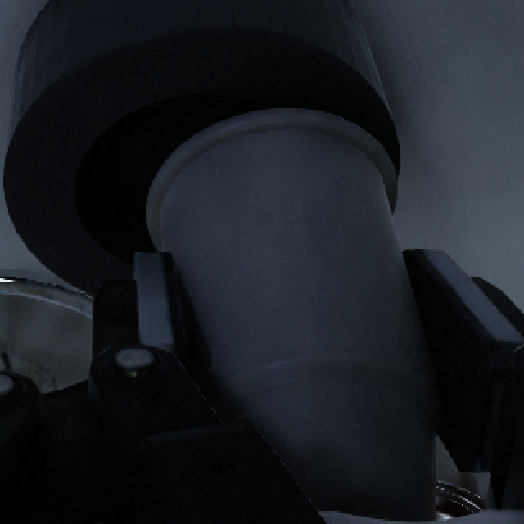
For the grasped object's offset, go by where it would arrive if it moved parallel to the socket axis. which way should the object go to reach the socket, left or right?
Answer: left

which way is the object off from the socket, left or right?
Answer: right

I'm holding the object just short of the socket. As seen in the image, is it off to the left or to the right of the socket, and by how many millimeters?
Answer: To the right, 13 mm

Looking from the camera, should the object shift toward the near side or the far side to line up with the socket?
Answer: Far side

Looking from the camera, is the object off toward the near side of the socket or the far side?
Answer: Near side
